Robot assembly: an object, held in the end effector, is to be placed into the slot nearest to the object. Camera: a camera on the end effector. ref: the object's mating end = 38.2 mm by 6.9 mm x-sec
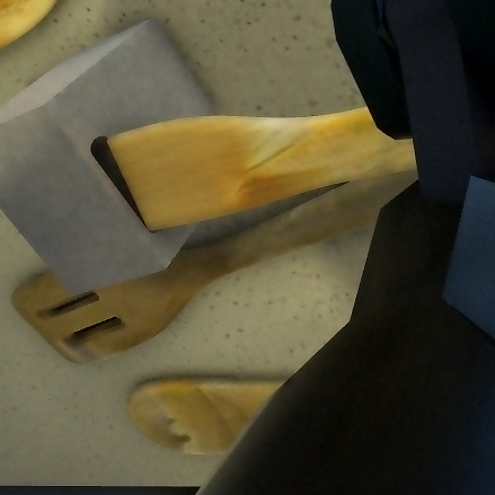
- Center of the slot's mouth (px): (129, 185)
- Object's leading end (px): (130, 184)
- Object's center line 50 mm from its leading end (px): (226, 159)
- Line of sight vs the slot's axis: 46 deg

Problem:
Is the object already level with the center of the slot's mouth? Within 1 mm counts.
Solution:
Yes
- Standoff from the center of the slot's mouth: 0.7 mm
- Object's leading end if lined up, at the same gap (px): (130, 184)
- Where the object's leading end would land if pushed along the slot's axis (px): (129, 184)
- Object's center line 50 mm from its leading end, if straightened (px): (237, 146)

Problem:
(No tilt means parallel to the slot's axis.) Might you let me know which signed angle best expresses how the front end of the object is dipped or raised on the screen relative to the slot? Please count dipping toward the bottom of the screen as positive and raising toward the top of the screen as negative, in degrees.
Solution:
-3°

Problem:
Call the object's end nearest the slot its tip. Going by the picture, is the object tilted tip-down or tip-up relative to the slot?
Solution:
tip-up

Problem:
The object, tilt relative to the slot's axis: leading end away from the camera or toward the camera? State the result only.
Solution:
Away

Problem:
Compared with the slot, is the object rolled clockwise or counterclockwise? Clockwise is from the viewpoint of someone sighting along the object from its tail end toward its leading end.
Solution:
Clockwise

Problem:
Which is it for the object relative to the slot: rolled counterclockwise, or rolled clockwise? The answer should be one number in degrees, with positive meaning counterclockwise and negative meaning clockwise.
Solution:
-13
